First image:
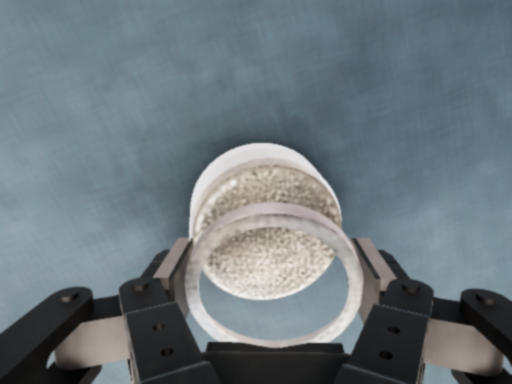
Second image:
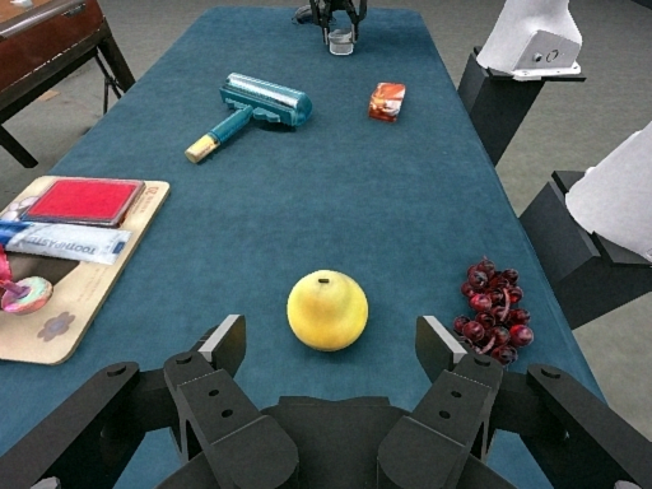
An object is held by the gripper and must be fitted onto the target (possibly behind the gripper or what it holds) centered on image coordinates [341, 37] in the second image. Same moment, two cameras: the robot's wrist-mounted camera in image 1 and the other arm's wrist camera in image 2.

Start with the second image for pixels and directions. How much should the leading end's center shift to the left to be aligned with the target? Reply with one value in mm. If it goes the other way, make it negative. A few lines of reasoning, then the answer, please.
Leading end at (340, 36), target at (341, 37)
Gap along the axis ≈ 6.6 mm
Pushed straight on, it lands at (340, 39)
Its miss has a component of 1.2 px to the left
Scale that way ≈ 0.4 px/mm
Offset = 1.2 / 0.4 = 3.0 mm
Answer: -3.0
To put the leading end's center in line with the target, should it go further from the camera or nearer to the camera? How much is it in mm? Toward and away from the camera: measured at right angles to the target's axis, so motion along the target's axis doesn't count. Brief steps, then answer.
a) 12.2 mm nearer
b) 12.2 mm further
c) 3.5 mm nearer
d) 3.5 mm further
The second image: leading end at (340, 36), target at (341, 37)
The first image: leading end at (272, 278), target at (269, 239)
Let g be the gap along the axis, d the offset away from the second image's camera, and s the offset to the right in the second image
s ≈ -3.0 mm
In the second image it looks 2.7 mm out along the axis: 0.95 g + 0.3 d = 2.7
In the first image it looks 13.9 mm out along the axis: 0.51 g - 0.86 d + 0.01 s = 13.9
Solving: g = 6.7 mm, d = -12.2 mm
Answer: b
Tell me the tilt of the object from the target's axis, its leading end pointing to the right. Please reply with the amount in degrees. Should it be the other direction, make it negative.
10
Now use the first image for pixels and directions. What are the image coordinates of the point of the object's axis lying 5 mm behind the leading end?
(273, 287)
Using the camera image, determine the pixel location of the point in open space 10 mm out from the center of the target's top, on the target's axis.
(274, 253)
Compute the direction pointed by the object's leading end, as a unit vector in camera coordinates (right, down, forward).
[0.03, -0.41, 0.91]
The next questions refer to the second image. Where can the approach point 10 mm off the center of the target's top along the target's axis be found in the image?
(342, 33)
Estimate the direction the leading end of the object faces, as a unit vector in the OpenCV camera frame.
[0.17, 0.59, 0.79]
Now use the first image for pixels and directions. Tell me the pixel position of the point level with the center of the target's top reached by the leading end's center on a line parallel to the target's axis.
(270, 268)
